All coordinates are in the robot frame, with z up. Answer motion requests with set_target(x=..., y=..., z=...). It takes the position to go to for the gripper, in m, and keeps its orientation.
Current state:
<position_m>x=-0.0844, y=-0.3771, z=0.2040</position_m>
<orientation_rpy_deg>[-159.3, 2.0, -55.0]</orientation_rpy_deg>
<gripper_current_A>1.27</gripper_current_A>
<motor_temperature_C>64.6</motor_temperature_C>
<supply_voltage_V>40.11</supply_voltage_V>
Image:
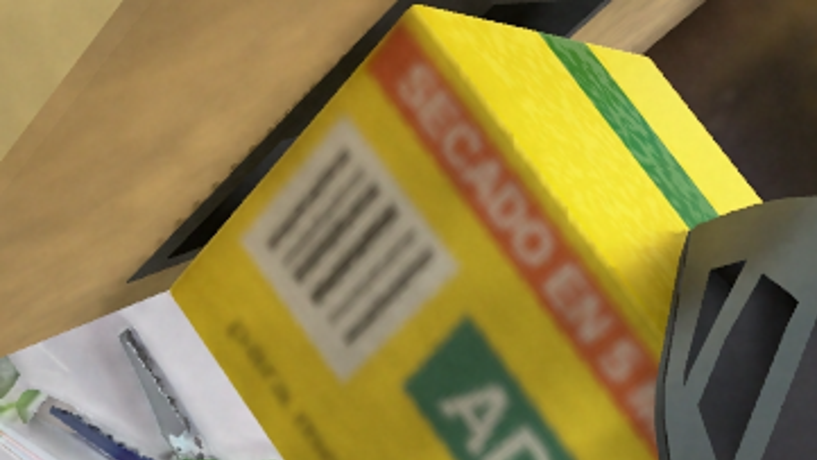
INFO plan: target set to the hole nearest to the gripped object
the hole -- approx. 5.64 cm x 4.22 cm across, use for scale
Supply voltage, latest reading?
40.11 V

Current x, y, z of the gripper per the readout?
x=-0.0844, y=-0.3771, z=0.2040
